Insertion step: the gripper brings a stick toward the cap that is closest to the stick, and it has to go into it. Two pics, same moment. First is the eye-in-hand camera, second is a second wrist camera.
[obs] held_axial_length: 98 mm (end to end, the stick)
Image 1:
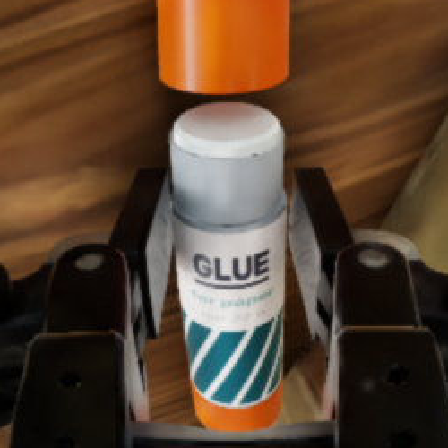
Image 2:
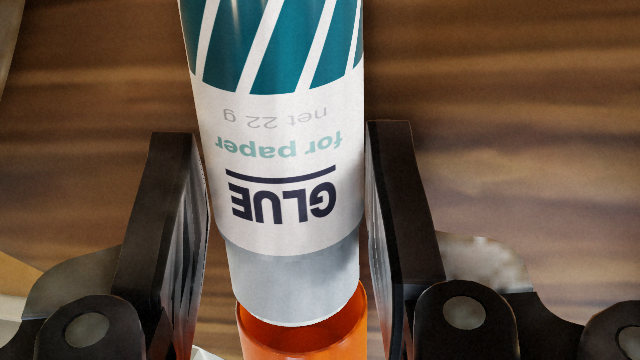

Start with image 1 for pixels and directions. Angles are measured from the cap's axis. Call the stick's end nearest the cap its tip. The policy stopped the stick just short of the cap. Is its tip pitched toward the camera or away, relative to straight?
Its tip is pitched toward the camera.
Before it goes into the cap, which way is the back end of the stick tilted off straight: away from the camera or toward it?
The back end is tilted 3° away from the camera.
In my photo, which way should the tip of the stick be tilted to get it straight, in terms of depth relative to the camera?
Away from the camera
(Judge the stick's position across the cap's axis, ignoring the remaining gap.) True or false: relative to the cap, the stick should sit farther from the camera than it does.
True
